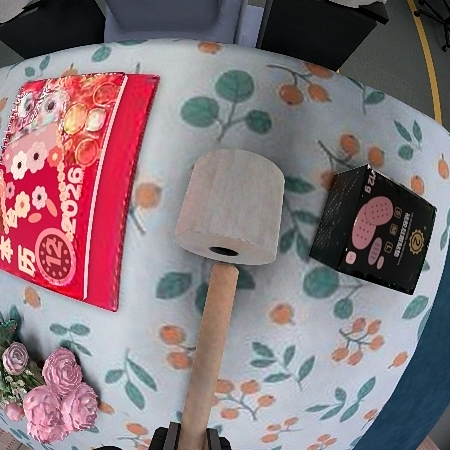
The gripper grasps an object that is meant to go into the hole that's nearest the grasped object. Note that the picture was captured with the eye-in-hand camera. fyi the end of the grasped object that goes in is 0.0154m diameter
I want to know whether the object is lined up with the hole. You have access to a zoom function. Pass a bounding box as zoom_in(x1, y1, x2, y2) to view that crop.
zoom_in(170, 230, 310, 370)
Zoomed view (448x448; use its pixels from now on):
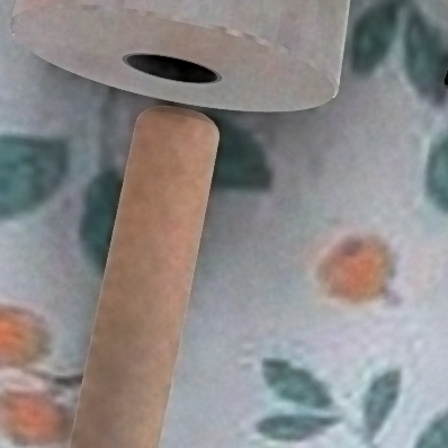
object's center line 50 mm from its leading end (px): (128, 376)
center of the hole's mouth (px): (171, 69)
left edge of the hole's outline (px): (126, 60)
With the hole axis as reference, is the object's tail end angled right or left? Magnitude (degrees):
right, 1°
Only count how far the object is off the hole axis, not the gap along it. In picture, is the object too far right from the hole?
Yes
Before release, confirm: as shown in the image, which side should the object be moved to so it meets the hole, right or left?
Left
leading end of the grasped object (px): (181, 107)
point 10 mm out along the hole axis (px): (160, 122)
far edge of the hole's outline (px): (170, 79)
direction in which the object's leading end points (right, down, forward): [0.19, -0.92, 0.34]
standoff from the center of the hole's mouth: 6.1 mm
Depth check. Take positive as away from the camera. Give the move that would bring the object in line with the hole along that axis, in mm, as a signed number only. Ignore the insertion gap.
-2.6
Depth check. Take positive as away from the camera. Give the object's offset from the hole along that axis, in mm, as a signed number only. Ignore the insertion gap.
+2.6
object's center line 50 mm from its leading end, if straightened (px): (126, 376)
